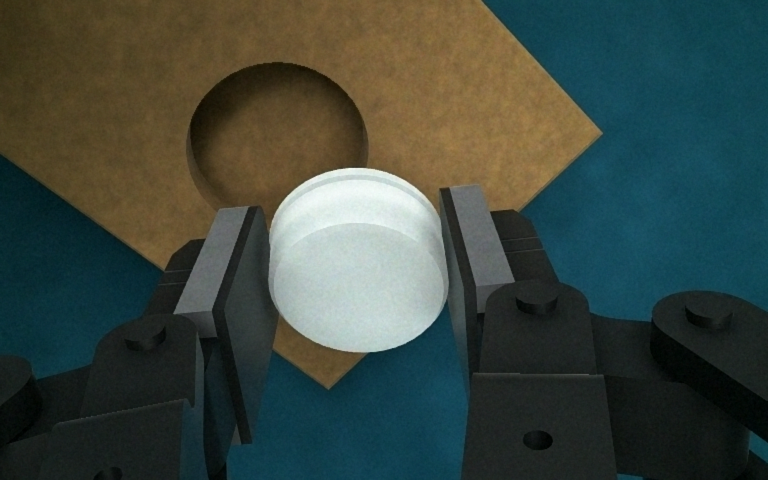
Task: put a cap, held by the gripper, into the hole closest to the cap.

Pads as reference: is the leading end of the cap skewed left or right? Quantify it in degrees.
0°
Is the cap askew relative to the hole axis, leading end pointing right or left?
Right
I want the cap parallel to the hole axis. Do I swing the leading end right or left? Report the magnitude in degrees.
Left, 7°
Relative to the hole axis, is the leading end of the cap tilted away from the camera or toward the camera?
Toward
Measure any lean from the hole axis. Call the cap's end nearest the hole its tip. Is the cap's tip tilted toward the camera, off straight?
Yes.
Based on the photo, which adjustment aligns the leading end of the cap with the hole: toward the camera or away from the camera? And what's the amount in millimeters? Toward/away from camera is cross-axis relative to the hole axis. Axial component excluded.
Toward, 11 mm
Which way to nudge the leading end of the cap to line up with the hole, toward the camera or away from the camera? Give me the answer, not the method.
Toward
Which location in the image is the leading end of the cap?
(356, 239)
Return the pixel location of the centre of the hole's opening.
(278, 152)
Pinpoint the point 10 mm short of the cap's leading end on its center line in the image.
(356, 273)
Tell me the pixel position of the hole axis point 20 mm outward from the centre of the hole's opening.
(280, 189)
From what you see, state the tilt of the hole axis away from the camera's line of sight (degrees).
19°
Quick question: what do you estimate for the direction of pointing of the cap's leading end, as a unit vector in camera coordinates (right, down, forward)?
[-0.03, -0.57, 0.82]
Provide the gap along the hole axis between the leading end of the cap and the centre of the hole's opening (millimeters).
23 mm
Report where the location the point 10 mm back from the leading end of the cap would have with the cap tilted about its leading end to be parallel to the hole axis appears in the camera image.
(362, 265)
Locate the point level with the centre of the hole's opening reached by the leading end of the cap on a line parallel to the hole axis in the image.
(344, 192)
